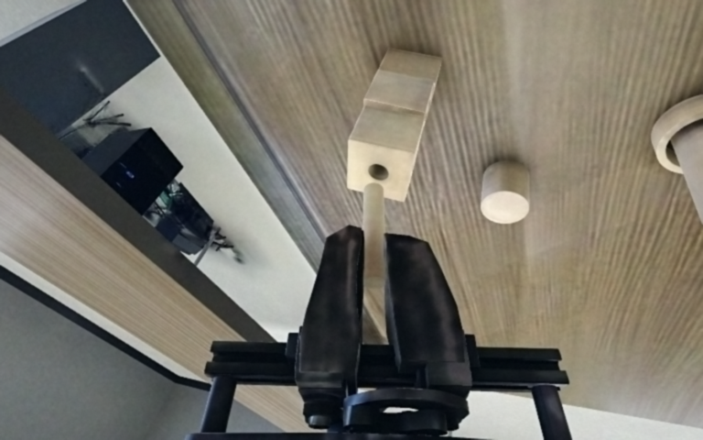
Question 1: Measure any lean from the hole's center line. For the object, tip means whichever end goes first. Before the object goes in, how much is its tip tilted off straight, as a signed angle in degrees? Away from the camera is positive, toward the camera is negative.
+4°

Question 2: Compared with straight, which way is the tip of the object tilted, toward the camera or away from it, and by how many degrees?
Away from the camera, 4°

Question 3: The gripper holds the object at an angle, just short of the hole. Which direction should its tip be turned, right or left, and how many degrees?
Right, 14 degrees

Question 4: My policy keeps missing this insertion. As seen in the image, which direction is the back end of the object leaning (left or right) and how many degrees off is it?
Right, 14 degrees

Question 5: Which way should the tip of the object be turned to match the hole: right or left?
Right
